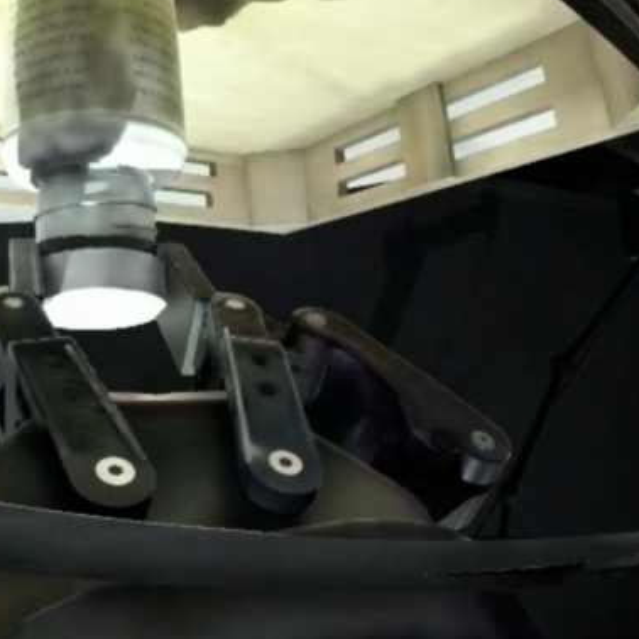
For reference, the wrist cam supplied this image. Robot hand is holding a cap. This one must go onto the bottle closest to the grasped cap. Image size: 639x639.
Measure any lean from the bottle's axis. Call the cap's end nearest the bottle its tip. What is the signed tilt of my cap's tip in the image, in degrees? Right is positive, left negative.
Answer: -2°
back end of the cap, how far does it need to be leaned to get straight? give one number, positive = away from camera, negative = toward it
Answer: +13°
